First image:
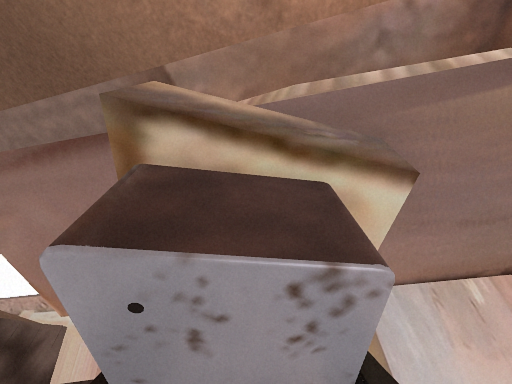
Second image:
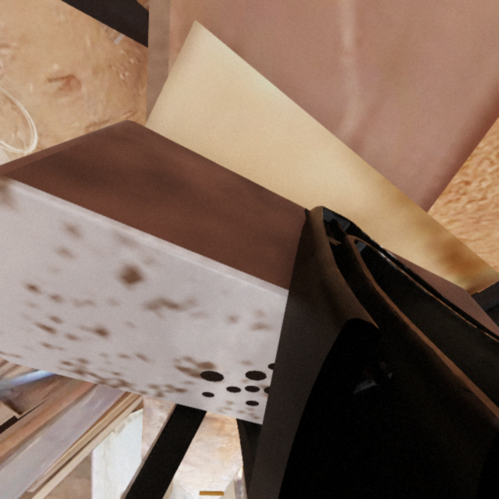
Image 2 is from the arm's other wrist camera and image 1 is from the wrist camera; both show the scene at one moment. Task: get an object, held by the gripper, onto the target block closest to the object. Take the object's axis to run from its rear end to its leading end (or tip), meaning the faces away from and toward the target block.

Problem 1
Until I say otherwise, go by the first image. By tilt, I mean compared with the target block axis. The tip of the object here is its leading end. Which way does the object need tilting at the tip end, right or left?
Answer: Right
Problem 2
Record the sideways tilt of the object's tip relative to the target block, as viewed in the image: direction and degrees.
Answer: Left, 7°
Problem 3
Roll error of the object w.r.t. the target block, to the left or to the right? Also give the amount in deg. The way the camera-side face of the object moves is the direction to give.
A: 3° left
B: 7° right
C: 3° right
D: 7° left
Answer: D
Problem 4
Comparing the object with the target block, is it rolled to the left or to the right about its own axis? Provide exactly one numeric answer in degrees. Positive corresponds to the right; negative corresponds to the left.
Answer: -7
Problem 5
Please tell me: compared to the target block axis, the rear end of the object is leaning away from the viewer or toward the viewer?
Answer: Toward
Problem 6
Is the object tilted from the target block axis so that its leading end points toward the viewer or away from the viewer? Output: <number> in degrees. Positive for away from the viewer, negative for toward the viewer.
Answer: 4
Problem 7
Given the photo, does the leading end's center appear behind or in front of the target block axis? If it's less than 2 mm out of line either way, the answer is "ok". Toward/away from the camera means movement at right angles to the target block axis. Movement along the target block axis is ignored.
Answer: Behind
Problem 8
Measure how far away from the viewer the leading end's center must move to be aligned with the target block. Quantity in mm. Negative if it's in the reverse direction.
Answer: -4.4
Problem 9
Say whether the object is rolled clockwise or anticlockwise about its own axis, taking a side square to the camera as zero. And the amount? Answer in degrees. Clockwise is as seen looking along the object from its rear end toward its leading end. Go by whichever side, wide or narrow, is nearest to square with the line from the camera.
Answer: 2° anticlockwise
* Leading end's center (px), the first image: [240, 306]
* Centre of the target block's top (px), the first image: [243, 280]
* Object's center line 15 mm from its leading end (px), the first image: [239, 343]
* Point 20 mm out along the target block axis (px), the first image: [236, 324]
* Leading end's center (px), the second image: [272, 279]
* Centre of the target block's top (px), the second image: [281, 269]
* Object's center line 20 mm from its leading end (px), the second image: [273, 327]
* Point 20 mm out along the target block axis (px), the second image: [284, 303]
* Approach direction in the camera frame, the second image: [0.07, -0.51, 0.86]
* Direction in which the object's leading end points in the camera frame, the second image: [0.07, -0.62, 0.78]
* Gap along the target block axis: 10.0 mm
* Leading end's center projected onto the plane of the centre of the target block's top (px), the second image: [272, 264]
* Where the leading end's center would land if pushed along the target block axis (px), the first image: [243, 286]
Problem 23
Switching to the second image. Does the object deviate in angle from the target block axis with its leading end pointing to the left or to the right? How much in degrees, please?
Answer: 1° right
